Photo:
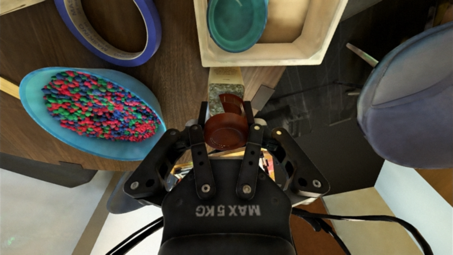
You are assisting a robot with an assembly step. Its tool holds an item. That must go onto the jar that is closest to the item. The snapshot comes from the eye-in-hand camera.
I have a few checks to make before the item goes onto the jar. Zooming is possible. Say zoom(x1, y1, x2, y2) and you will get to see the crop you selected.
zoom(170, 80, 270, 180)
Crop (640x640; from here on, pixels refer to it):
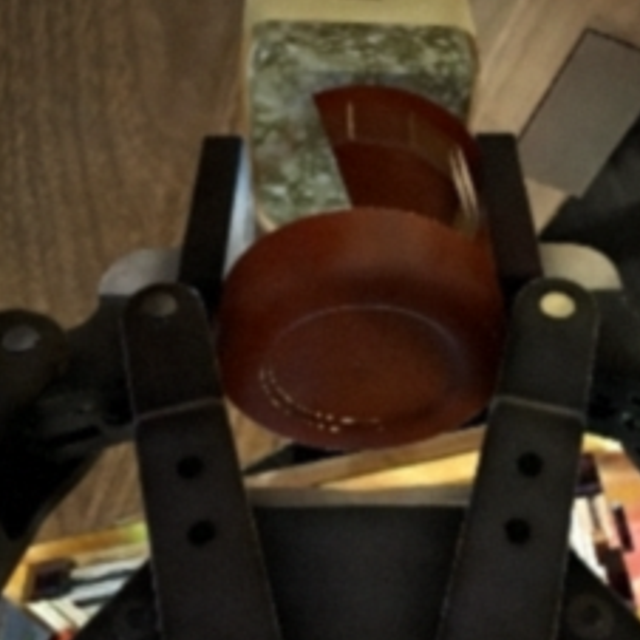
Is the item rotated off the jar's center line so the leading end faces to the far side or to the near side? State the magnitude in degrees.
3° to the near side
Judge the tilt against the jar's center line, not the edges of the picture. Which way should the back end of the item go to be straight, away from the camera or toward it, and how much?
Toward the camera, 3 degrees.
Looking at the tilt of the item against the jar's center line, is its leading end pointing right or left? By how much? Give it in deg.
1° right
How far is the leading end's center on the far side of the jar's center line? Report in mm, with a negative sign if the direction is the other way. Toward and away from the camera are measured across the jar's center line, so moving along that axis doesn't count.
4.4
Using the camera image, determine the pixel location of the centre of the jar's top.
[361, 232]
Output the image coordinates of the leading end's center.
[361, 311]
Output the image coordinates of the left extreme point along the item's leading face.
[219, 314]
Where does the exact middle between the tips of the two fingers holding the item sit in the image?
[361, 170]
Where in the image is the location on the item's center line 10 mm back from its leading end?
[362, 361]
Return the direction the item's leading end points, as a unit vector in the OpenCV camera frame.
[-0.01, -0.74, 0.67]
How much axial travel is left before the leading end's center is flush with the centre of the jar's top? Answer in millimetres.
14.0 mm
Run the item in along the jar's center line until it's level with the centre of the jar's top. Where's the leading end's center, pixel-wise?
[359, 252]
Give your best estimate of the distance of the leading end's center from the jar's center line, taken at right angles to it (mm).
4.5
